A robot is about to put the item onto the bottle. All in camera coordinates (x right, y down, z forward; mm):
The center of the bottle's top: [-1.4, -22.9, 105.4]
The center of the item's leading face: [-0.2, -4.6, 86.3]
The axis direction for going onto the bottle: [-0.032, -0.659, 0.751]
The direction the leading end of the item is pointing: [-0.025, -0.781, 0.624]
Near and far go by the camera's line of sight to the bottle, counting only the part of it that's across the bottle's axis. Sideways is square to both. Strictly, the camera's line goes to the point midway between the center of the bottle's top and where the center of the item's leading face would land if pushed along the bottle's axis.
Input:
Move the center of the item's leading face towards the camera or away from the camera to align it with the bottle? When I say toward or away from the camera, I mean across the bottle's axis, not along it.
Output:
Towards

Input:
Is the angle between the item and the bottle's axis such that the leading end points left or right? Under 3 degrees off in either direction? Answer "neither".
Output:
neither

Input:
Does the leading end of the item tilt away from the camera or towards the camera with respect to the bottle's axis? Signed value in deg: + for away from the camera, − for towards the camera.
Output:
-10
